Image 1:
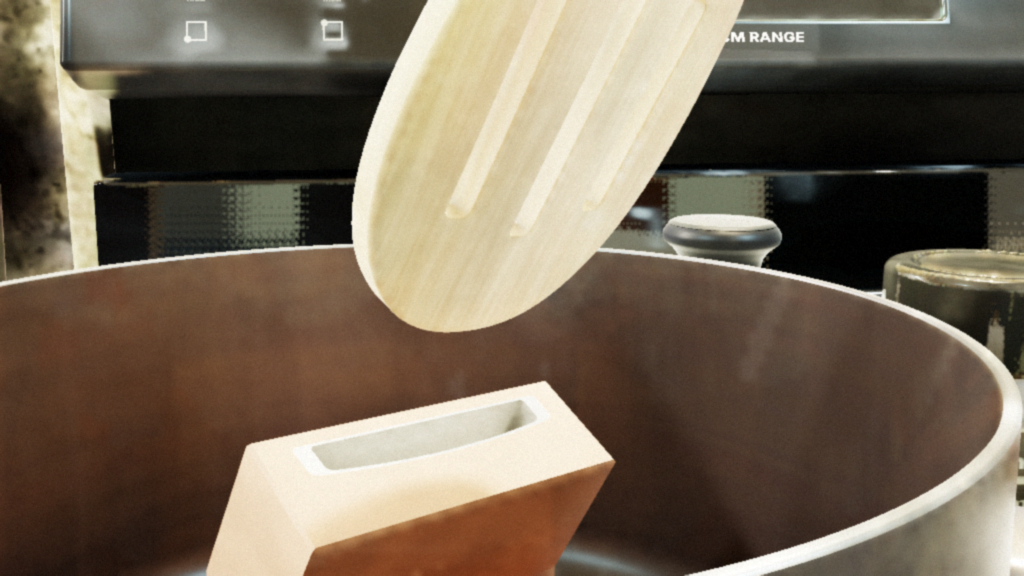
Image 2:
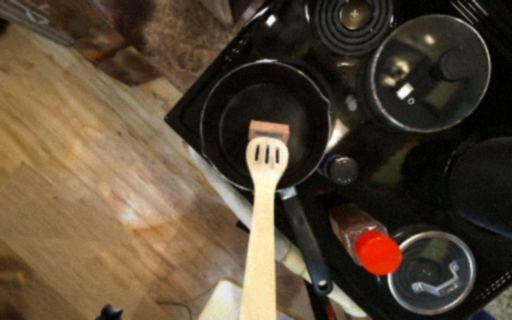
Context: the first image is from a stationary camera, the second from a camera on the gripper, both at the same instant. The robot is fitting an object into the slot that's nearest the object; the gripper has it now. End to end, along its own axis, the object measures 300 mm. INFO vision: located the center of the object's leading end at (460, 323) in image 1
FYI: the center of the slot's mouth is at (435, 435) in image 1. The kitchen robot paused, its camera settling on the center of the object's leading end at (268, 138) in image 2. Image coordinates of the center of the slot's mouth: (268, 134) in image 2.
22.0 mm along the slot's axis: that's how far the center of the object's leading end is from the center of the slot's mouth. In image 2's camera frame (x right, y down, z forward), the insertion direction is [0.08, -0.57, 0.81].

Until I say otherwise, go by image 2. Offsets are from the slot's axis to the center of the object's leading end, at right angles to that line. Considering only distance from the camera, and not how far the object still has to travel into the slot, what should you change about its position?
Move it farther from the camera
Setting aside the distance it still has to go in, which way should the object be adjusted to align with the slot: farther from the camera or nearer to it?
Farther
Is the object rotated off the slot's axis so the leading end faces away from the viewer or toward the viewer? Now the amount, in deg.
0 deg
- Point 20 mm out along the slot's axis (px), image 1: (473, 350)
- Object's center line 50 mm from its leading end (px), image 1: (577, 59)
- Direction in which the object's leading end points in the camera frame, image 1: [-0.36, 0.78, 0.52]
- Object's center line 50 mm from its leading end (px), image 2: (267, 156)
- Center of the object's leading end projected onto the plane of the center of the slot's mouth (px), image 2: (269, 132)
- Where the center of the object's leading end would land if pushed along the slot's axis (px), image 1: (420, 417)
